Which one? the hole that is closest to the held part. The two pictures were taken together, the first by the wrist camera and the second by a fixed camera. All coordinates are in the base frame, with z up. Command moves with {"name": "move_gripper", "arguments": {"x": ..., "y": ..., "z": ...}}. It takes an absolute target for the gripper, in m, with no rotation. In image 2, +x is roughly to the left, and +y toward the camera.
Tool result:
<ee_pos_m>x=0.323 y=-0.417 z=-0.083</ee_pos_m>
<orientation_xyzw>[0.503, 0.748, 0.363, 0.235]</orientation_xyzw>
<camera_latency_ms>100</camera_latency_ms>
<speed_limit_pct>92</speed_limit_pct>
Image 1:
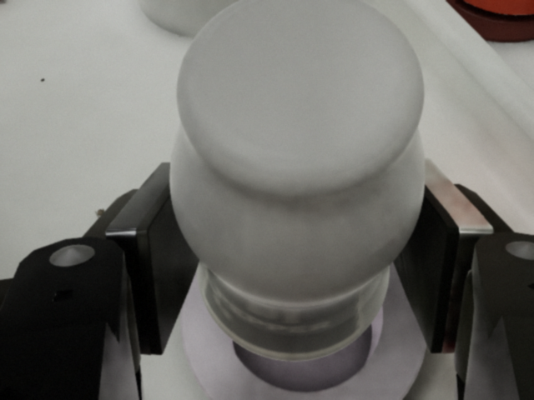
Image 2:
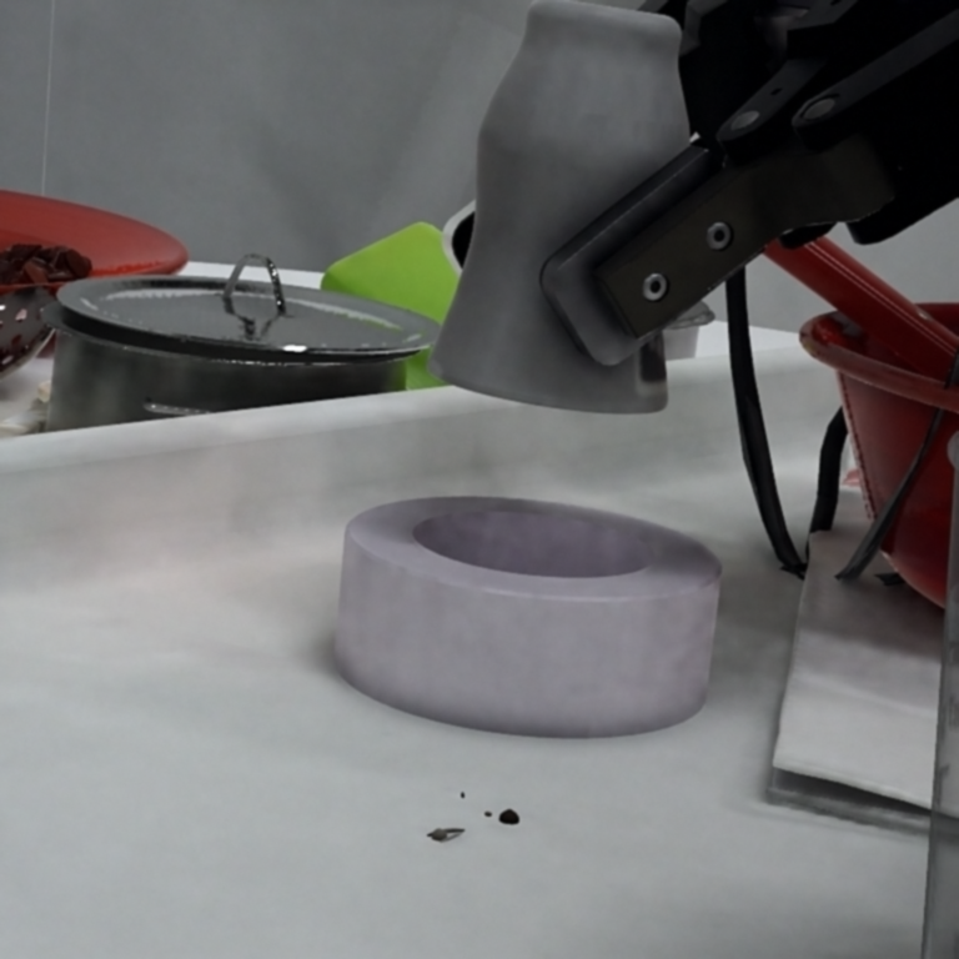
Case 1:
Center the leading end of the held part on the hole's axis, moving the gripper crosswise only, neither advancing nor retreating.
{"name": "move_gripper", "arguments": {"x": 0.322, "y": -0.420, "z": -0.083}}
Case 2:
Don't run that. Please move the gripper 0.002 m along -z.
{"name": "move_gripper", "arguments": {"x": 0.323, "y": -0.417, "z": -0.085}}
